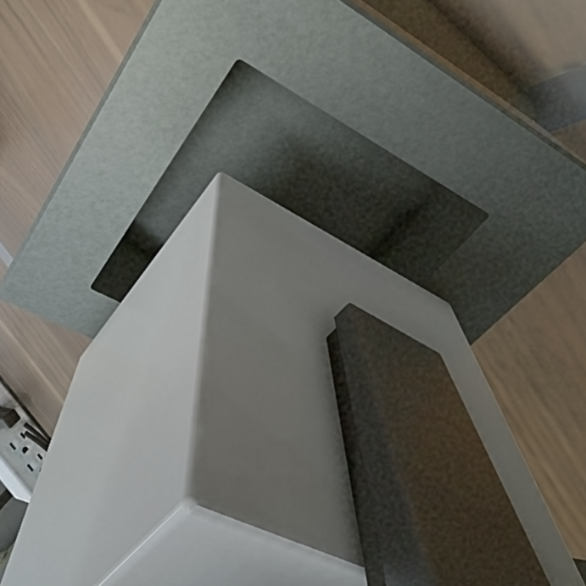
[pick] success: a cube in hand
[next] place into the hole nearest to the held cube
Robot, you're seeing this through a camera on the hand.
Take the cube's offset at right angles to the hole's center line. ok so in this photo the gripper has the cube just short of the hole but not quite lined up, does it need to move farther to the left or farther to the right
farther to the right
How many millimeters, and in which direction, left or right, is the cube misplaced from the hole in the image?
6.7 mm, left
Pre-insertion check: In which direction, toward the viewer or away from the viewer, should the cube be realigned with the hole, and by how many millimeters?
Toward the viewer, 21.9 mm
